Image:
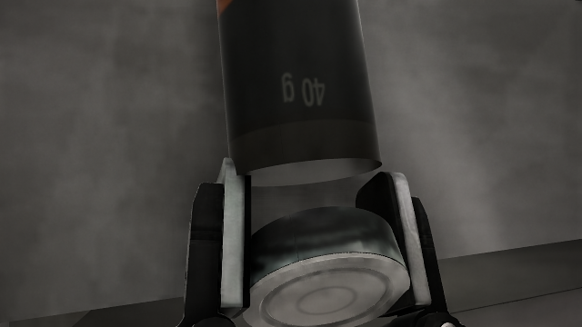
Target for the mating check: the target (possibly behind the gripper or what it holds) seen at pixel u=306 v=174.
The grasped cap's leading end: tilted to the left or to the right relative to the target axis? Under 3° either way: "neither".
left

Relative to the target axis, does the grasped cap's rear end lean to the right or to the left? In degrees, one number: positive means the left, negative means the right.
-5

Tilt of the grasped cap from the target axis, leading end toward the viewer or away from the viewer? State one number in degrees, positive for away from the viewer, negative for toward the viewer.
33

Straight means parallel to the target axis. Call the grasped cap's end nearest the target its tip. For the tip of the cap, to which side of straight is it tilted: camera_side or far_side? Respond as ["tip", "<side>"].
["tip", "far_side"]
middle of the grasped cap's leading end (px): x=316, y=254
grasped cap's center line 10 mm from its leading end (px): x=324, y=290
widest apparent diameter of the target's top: 152 px
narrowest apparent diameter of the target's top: 22 px
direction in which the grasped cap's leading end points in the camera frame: [-0.14, -0.72, 0.68]
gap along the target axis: 21 mm
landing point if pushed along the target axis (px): x=307, y=174
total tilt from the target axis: 33°
